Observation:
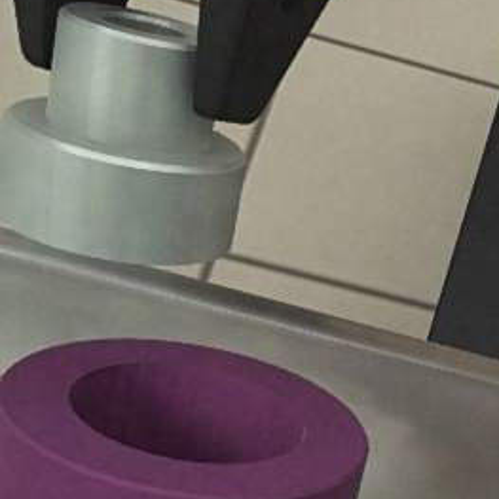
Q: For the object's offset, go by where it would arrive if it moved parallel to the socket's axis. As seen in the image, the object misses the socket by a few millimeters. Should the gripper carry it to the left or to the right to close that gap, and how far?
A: To the right, 13 mm

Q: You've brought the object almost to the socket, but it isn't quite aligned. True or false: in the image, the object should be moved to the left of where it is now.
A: False

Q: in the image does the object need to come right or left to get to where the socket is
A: right
